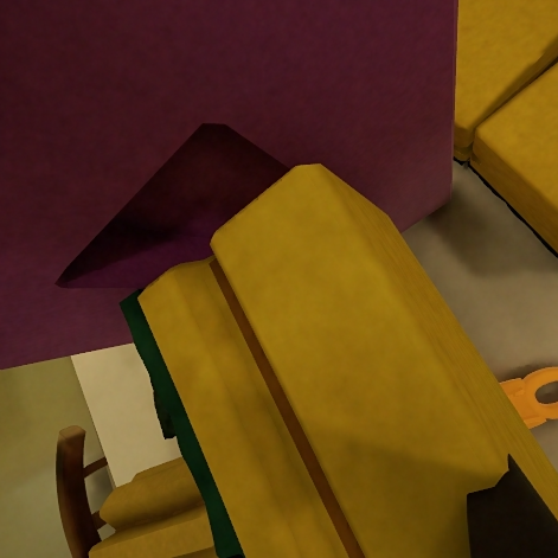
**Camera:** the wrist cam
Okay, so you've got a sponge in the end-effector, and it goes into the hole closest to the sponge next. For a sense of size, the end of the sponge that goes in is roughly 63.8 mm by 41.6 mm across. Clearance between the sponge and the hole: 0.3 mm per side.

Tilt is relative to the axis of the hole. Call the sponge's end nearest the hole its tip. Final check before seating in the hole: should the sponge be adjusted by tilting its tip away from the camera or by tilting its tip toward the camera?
It should be adjusted by tilting its tip 5° away from the camera.

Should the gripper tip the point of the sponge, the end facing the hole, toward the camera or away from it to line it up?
Away from it

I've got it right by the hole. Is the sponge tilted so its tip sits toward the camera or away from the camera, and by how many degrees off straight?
Tip toward the camera, 5°

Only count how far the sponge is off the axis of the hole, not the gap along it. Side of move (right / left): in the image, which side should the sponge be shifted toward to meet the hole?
Left

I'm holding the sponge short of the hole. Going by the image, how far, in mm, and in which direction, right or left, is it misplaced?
9 mm, right
